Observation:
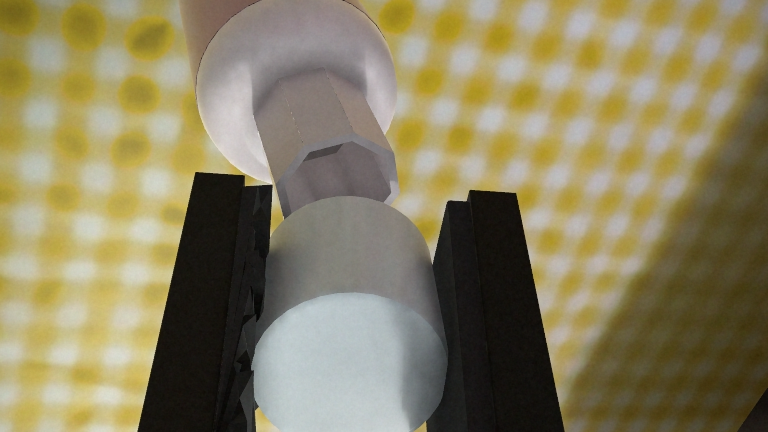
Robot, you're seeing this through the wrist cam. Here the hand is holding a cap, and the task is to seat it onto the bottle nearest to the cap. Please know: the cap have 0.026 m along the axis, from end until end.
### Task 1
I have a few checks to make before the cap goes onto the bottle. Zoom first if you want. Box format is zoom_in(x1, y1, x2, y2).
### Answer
zoom_in(80, 0, 490, 410)
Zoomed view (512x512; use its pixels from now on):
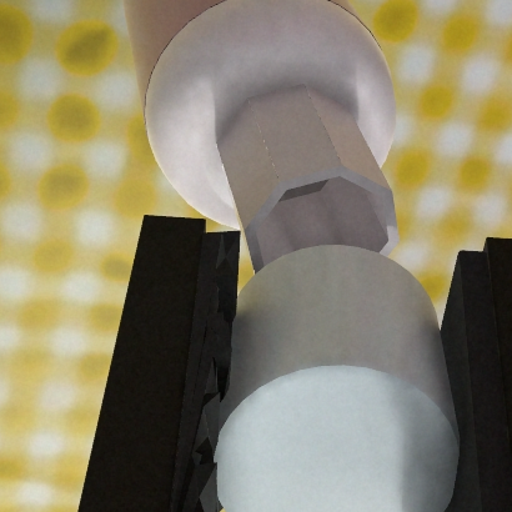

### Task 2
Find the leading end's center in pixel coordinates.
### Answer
(333, 338)

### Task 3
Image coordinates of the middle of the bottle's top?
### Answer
(323, 237)

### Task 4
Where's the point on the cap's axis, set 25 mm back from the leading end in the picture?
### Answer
(336, 465)

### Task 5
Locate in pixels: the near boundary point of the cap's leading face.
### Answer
(299, 247)

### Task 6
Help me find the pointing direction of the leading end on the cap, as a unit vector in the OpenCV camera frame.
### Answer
[-0.05, -0.47, 0.88]

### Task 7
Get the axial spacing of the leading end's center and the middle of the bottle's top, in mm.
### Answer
12.4 mm

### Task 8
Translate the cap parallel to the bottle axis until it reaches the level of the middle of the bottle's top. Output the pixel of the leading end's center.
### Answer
(310, 279)

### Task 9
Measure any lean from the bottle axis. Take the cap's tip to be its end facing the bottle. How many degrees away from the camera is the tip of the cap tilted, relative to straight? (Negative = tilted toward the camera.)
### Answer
12°

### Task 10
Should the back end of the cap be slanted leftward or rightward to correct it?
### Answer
It should be slanted rightward.

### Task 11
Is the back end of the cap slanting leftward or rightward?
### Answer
It slants leftward.

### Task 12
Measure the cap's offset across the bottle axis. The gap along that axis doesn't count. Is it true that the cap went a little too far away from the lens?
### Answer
Yes

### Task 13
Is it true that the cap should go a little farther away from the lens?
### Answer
No
